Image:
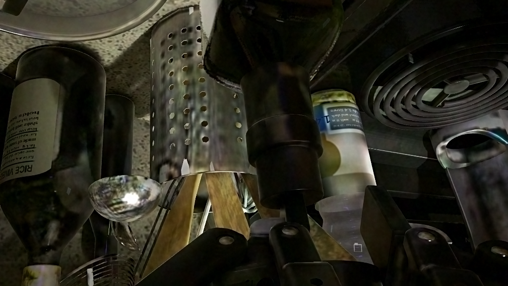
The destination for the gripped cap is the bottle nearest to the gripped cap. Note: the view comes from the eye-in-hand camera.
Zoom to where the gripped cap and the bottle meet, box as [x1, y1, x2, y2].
[240, 76, 450, 286]
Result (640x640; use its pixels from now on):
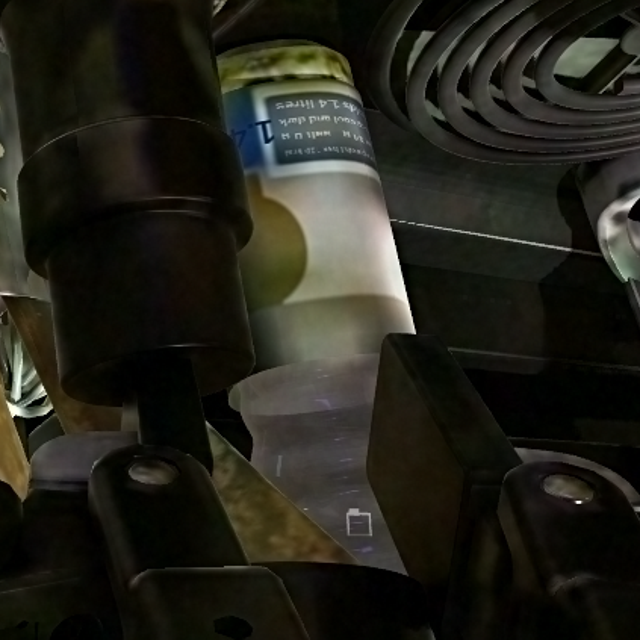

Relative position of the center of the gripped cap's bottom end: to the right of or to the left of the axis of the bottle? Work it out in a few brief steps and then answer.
Leading end at x=295, y=587, bottle at x=158, y=379
Gap along the axis ≈ 26.5 mm
Pushed straight on, it lands at x=257, y=370
Its miss has a component of 99.0 px right
Scale that way ≈ 8.02 px/mm
Offset = 99.0 / 8.02 = 12.3 mm
=> Right

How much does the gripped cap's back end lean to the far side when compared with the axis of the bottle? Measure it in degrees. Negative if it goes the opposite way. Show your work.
If it were straight, the gripped cap would be seen about 83° from end-on
It's seen about 79° from end-on
Its back end leans 83 - 79 = 4° to the near side, so its leading end points to the far side
=> -4

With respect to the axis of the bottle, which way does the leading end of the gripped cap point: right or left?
Right

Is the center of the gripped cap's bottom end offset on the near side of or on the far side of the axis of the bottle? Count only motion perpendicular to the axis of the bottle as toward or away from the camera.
Far side
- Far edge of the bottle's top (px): x=165, y=405
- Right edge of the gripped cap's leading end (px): x=427, y=588
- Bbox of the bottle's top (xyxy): [61, 346, 255, 408]
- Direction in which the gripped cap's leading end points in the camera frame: [0.04, -0.89, 0.46]
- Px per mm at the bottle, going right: 8.0
